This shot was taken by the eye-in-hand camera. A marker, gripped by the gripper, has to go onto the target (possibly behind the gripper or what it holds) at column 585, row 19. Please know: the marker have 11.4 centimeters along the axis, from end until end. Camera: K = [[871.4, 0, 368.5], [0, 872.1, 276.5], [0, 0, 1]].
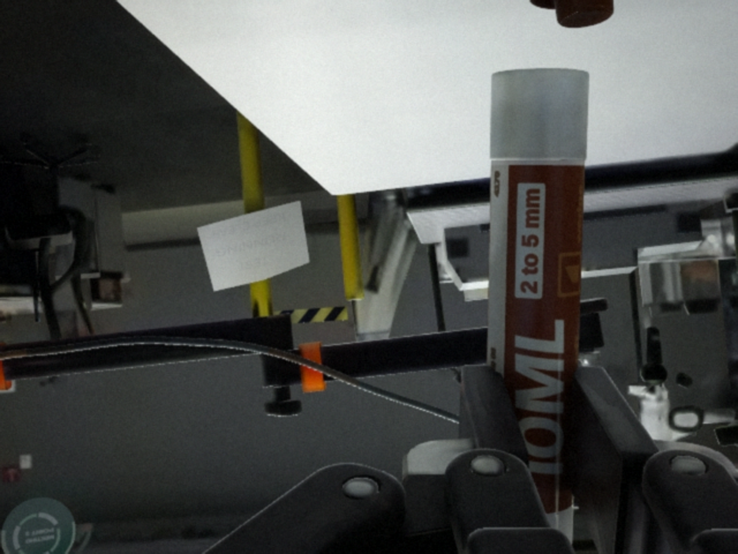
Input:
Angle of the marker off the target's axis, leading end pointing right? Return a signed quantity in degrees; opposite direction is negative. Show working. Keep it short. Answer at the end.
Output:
Leading end at x=539, y=73
50 mm back along its center line: x=532, y=339
If it were straight, that would be at x=570, y=343
The difference has a component of 38.8 px left
At about 5.45 px/mm, that's 38.8 / 5.45 = 7.1 mm
Its rear end leans asin(7.1 / 50) = 8° that way, so its leading end points right
So: +8
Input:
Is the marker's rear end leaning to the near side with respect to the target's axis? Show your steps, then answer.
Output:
If it were straight, the marker would be seen about 75° from end-on
It's seen about 84° from end-on
Its rear end leans 84 - 75 = 9° to the far side, so its leading end points to the near side
So: No
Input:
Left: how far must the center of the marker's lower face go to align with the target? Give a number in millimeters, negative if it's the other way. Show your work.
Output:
Leading end at x=539, y=73, target at x=585, y=19
Gap along the axis ≈ 7.4 mm
Pushed straight on, it lands at x=535, y=34
Its miss has a component of 51.5 px left
Scale that way ≈ 5.66 px/mm
Offset = 51.5 / 5.66 = 9.1 mm
So: -9.1
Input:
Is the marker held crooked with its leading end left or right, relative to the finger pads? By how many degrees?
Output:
0 deg
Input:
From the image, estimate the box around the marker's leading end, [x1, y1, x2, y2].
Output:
[491, 67, 589, 78]
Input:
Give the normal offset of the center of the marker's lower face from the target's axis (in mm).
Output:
9.7 mm
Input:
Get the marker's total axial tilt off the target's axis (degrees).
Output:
12 deg
